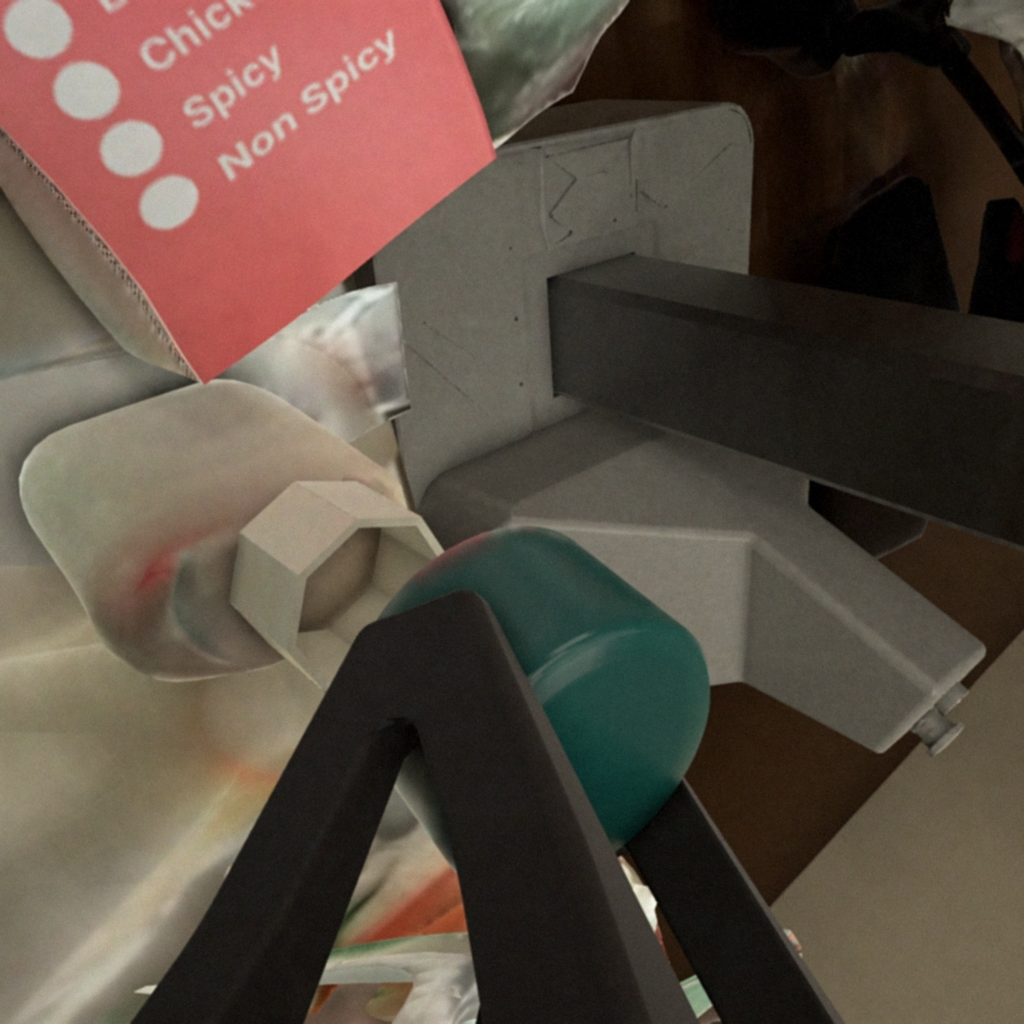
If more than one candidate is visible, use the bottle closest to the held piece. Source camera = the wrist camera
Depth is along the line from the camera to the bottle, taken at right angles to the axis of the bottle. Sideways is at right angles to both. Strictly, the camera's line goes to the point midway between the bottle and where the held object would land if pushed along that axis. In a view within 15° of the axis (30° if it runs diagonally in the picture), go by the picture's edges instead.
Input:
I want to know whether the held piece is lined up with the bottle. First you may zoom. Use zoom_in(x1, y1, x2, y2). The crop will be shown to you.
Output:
zoom_in(170, 270, 770, 870)
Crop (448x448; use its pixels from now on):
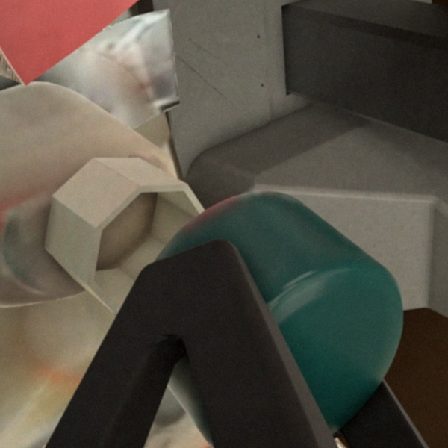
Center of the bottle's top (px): (152, 250)
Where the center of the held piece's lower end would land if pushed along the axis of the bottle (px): (132, 219)
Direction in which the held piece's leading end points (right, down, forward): [-0.54, -0.44, 0.72]
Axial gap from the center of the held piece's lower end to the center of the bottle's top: 31.8 mm
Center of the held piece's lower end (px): (235, 287)
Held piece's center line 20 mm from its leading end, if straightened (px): (322, 345)
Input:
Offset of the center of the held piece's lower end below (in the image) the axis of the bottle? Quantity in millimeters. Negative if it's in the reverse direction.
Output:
-2.8
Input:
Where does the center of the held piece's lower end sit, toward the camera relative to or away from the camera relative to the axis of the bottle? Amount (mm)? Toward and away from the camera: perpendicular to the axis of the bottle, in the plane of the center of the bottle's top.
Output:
Toward, 8.8 mm
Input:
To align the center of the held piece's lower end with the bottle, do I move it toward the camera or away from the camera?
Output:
Away
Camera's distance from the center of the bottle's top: 14.8 cm
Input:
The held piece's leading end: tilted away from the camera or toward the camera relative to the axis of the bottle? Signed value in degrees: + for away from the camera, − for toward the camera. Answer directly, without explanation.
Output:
1
